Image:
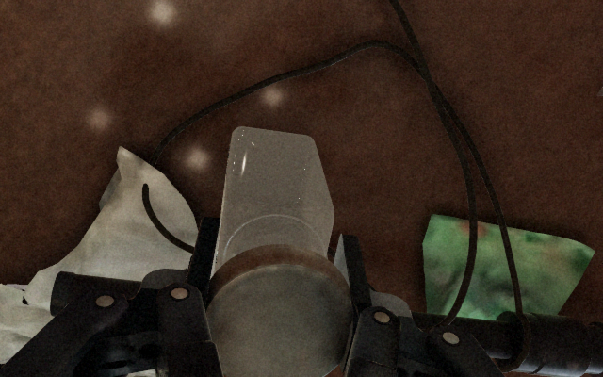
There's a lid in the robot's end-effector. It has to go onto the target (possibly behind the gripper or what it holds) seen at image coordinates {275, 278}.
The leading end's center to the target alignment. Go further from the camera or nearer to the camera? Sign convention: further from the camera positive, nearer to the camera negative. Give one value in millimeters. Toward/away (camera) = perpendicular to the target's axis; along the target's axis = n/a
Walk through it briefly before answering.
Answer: Leading end at (277, 309), target at (275, 278)
Gap along the axis ≈ 29.6 mm
Pushed straight on, it lands at (276, 259)
Its miss has a component of 19.2 px nearer to the camera
Scale that way ≈ 2.48 px/mm
Offset = 19.2 / 2.48 = 7.7 mm
Answer: 7.7
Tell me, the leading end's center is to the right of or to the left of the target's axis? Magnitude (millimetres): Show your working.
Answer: Leading end at (277, 309), target at (275, 278)
Gap along the axis ≈ 29.6 mm
Pushed straight on, it lands at (276, 259)
Its miss has a component of 0.6 px to the right
Scale that way ≈ 2.87 px/mm
Offset = 0.6 / 2.87 = 0.2 mm
Answer: 0.2 mm right
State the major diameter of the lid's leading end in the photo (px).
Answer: 150
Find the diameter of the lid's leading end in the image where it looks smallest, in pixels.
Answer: 125
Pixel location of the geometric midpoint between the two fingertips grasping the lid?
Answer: (277, 247)
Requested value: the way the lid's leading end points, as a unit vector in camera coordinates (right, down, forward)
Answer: [-0.06, -0.40, 0.91]
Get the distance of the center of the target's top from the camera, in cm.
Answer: 20.7 cm
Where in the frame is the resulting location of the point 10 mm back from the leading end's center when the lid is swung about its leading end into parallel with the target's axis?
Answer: (277, 330)
